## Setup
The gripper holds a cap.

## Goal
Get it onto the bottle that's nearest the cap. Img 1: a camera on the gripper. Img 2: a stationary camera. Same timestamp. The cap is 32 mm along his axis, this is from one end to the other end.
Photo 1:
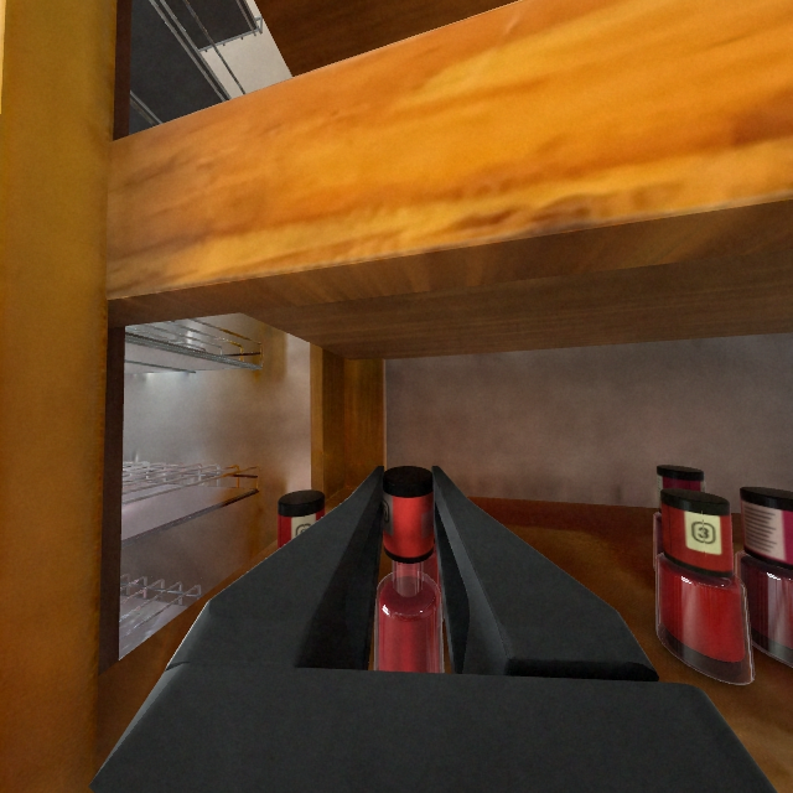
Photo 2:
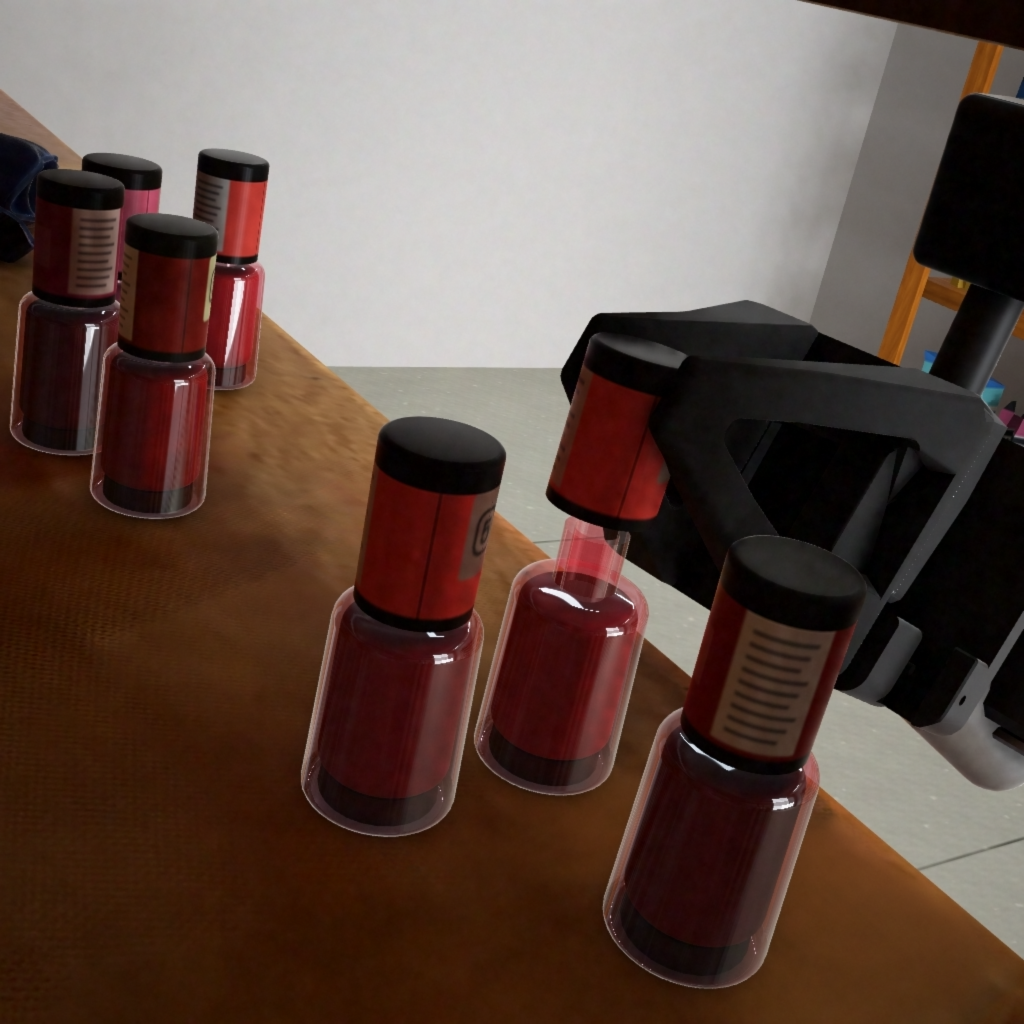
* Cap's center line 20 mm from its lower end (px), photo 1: (408, 500)
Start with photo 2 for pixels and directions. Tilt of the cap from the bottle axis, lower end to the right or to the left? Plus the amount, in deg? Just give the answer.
Left, 3°
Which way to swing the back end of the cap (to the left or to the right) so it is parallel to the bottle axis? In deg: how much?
Left, 3°
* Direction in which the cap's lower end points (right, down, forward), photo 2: [-0.26, 0.91, 0.33]
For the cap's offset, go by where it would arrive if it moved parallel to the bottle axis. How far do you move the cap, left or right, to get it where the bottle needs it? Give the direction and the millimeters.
0.6 mm right
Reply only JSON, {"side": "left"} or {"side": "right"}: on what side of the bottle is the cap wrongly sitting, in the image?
{"side": "left"}
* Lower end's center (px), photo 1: (408, 546)
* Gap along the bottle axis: 0.45 cm
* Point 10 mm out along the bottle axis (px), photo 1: (407, 533)
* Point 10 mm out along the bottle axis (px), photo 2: (609, 482)
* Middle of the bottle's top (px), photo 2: (597, 529)
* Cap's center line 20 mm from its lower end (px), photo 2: (630, 410)
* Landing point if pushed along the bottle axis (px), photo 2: (594, 528)
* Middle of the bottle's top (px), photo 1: (407, 557)
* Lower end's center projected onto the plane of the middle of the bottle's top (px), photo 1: (408, 556)
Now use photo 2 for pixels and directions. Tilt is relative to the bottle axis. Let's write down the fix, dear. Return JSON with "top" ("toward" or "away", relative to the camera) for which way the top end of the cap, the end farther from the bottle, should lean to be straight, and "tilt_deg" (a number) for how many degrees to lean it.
{"top": "toward", "tilt_deg": 4}
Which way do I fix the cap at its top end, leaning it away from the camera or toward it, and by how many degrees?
Toward the camera, 4°
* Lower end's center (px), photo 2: (599, 507)
